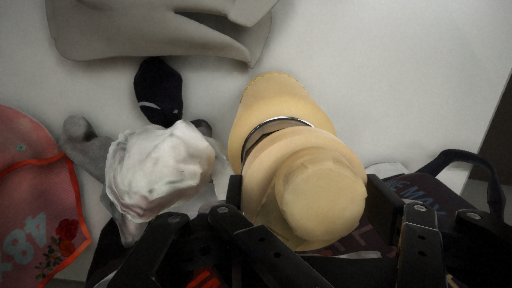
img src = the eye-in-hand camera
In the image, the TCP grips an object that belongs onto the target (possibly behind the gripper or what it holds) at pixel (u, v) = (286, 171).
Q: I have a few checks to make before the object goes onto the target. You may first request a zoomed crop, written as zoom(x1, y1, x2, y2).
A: zoom(160, 30, 380, 250)
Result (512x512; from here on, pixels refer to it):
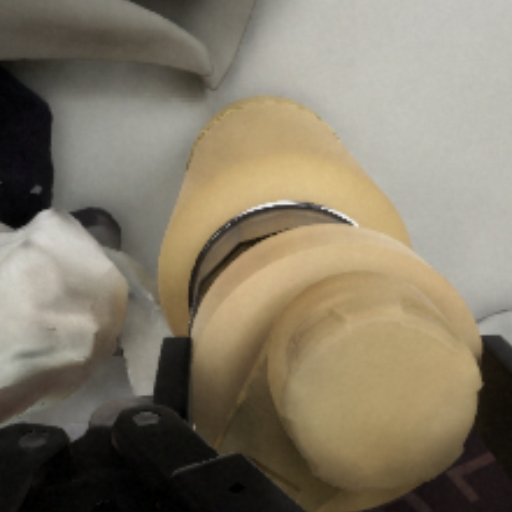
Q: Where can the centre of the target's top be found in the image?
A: (294, 329)
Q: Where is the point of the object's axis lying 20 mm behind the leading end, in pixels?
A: (337, 389)
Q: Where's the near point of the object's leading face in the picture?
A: (295, 226)
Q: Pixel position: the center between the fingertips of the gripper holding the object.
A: (326, 361)
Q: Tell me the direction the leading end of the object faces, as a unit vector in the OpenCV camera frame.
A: [-0.05, -0.29, 0.95]
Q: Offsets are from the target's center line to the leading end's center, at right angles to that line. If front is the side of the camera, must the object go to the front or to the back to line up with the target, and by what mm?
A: To the back, 4 mm.
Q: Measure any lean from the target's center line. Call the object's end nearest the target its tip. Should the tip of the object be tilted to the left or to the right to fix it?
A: The tip should be tilted to the right.
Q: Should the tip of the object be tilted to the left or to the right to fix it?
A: The tip should be tilted to the right.
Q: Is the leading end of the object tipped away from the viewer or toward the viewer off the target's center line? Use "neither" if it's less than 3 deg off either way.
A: neither
